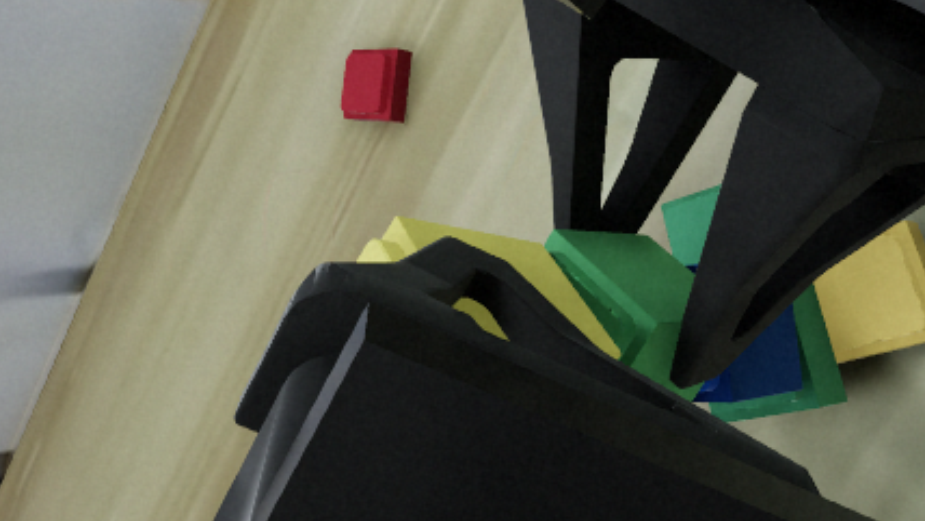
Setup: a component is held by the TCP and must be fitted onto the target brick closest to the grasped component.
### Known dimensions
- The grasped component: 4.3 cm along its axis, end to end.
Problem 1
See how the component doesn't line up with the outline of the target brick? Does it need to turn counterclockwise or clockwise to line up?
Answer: counterclockwise
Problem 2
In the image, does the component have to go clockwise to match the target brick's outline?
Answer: No.
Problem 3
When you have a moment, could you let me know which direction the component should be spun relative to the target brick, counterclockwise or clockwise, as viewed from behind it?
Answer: Counterclockwise
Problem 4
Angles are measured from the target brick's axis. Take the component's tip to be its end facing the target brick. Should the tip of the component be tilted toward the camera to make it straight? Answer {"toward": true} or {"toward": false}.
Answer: {"toward": false}
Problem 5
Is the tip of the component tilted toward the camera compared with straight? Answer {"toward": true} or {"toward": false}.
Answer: {"toward": true}
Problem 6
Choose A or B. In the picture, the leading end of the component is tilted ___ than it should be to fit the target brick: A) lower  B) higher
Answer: A
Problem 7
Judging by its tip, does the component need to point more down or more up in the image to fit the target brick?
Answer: up
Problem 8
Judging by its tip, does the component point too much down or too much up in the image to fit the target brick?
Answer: down
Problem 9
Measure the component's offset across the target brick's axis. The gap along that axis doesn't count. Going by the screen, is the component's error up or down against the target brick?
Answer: The error is down on the screen.
